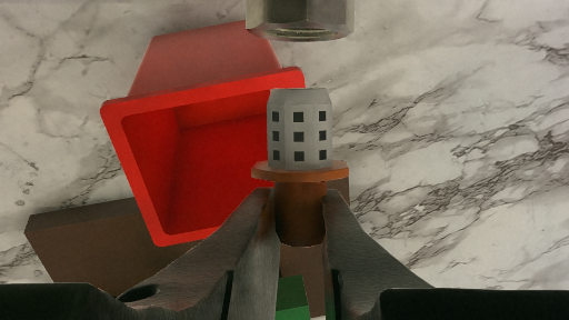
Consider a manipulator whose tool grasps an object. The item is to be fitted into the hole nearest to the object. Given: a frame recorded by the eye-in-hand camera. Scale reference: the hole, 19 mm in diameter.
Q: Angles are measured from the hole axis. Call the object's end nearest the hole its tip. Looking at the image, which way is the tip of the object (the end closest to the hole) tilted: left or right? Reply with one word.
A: left
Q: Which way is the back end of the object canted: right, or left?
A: It's canted right.
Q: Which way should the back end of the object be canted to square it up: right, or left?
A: It should be canted left.
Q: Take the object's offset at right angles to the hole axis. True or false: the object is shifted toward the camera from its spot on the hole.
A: False
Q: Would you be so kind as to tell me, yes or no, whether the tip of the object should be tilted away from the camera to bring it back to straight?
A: Yes
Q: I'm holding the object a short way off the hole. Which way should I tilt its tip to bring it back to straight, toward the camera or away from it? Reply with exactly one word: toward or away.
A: away
